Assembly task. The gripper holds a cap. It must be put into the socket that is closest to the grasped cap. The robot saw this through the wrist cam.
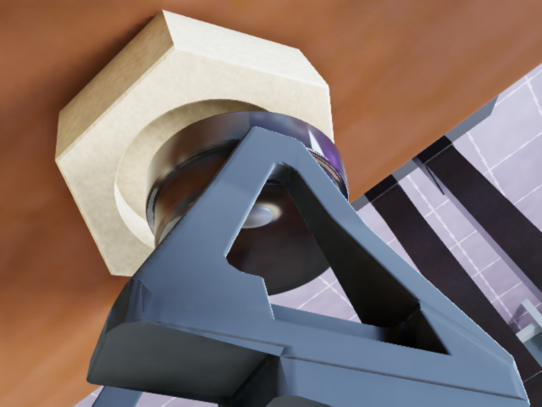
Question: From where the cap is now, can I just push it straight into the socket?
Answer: No. Swing the cap's tail end 11.6 degrees to the right and 9.7 degrees nearer to the camera, pivoting on its leading end. Move the cap 9.9 mm to the left and 4.1 mm further from the camera. Then slide it straight in.

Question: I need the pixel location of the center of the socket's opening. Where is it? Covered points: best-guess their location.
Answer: (213, 186)

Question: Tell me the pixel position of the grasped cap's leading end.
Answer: (246, 188)

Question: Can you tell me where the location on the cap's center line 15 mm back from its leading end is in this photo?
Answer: (250, 225)

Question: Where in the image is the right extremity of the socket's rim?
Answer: (303, 155)

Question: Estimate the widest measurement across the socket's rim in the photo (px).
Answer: 192

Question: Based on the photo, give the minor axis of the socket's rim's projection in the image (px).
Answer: 157

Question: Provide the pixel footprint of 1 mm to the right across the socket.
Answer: 3.0

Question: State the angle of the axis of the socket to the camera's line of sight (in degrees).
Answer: 35.7

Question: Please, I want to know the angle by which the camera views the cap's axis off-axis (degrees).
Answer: 47.3

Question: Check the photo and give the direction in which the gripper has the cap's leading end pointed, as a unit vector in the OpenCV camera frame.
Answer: [-0.10, -0.75, 0.65]

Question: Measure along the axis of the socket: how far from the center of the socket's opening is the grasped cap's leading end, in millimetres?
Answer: 12.6 mm

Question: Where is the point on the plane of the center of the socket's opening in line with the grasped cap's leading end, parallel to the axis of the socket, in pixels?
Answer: (238, 167)

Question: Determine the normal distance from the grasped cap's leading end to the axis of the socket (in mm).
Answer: 10.7
